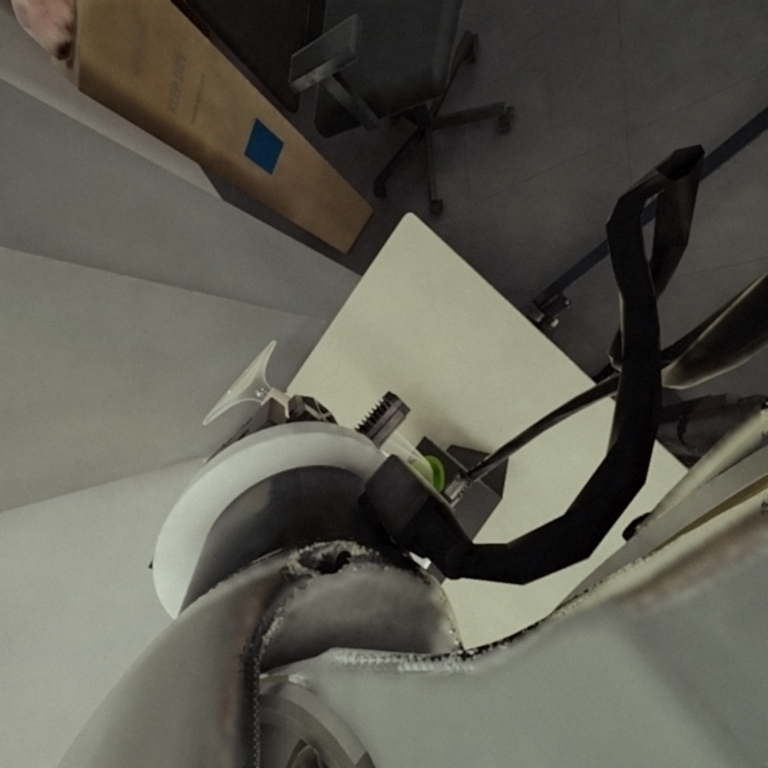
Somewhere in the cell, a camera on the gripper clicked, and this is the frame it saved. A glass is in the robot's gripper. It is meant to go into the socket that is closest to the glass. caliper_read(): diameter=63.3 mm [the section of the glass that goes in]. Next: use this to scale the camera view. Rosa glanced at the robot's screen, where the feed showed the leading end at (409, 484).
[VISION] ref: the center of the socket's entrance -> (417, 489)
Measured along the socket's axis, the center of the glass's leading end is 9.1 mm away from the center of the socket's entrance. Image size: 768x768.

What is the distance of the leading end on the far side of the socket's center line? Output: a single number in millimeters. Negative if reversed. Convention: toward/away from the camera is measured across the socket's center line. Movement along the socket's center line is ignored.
0.7
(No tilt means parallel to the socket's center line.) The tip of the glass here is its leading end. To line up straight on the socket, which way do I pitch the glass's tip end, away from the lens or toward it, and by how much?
Toward the lens, 10°
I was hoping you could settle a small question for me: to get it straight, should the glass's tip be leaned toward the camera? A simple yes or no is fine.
Yes
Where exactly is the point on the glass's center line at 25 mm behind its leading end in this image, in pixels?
(392, 473)
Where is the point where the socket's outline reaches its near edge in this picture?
(435, 500)
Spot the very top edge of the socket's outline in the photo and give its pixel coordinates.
(431, 460)
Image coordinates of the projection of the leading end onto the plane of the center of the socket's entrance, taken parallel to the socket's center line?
(416, 488)
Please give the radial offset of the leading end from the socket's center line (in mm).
0.7
